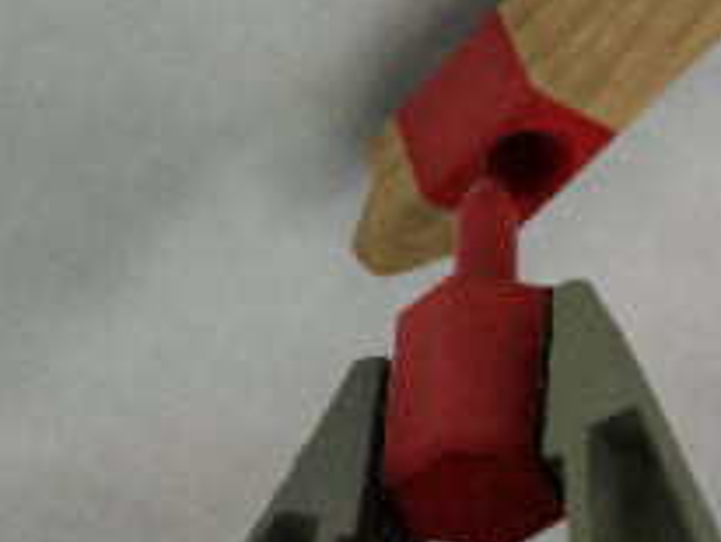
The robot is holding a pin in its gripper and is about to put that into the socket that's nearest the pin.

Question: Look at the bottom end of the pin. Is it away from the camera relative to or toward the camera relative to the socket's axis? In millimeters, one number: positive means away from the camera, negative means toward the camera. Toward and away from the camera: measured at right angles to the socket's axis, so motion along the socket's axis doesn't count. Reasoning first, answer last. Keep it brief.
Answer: Leading end at (487, 184), socket at (523, 167)
Gap along the axis ≈ 5.0 mm
Pushed straight in, it lands at (476, 154)
Its miss has a component of 29.1 px toward the camera
Scale that way ≈ 5.65 px/mm
Offset = 29.1 / 5.65 = 5.2 mm
=> -5.2
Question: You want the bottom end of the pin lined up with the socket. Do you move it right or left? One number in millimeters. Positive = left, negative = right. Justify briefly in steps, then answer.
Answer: Leading end at (487, 184), socket at (523, 167)
Gap along the axis ≈ 5.0 mm
Pushed straight in, it lands at (476, 154)
Its miss has a component of 39.3 px left
Scale that way ≈ 8.36 px/mm
Offset = 39.3 / 8.36 = 4.7 mm
=> -4.7
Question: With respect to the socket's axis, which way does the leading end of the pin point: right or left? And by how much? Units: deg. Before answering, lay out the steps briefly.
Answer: Leading end at (487, 184)
30 mm back along its center line: (482, 386)
If it were straight, that would be at (565, 388)
The difference has a component of 75.8 px left
At about 9.82 px/mm, that's 75.8 / 9.82 = 7.7 mm
Its rear end leans asin(7.7 / 30) = 15° that way, so its leading end points right
=> Right, 15°
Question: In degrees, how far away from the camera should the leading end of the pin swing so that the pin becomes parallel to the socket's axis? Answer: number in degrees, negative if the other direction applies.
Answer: -8
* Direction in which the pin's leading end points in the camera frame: [0.04, -0.67, 0.74]
